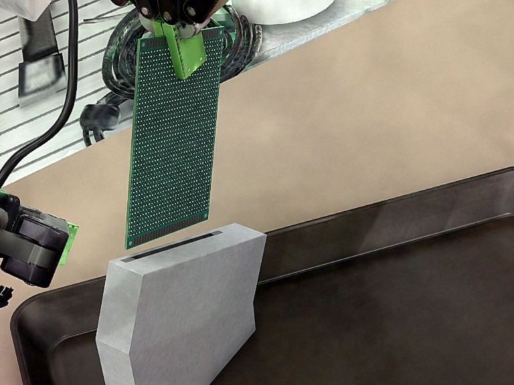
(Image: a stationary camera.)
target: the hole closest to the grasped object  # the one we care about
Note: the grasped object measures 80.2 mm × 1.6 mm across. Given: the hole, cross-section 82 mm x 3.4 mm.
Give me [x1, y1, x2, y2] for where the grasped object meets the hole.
[50, 10, 300, 260]
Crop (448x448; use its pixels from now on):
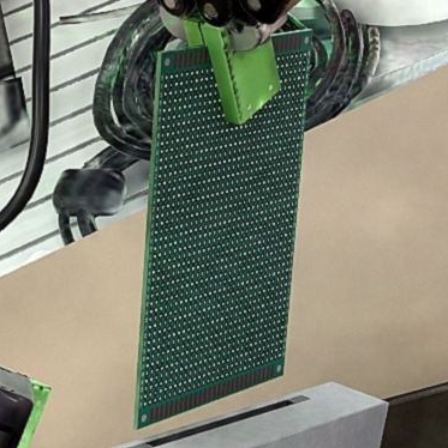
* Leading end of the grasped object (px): [211, 401]
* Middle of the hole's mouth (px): [223, 422]
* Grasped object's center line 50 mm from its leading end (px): [222, 255]
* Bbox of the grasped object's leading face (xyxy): [132, 374, 283, 430]
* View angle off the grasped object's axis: 71 deg
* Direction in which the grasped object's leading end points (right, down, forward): [-0.09, 0.95, 0.29]
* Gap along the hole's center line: 5 mm
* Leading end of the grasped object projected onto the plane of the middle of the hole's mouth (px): [209, 415]

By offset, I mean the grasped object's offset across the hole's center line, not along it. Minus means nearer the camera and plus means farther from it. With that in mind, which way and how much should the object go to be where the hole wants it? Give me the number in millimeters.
-4 mm

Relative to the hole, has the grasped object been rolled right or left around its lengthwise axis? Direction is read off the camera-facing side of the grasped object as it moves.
Left

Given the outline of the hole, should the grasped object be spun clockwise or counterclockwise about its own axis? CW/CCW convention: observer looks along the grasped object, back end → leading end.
Counterclockwise

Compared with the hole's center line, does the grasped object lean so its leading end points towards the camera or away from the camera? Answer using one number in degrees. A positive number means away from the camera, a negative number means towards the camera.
1

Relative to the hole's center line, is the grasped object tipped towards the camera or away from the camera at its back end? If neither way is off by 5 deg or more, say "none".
none

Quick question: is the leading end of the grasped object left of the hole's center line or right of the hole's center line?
Left
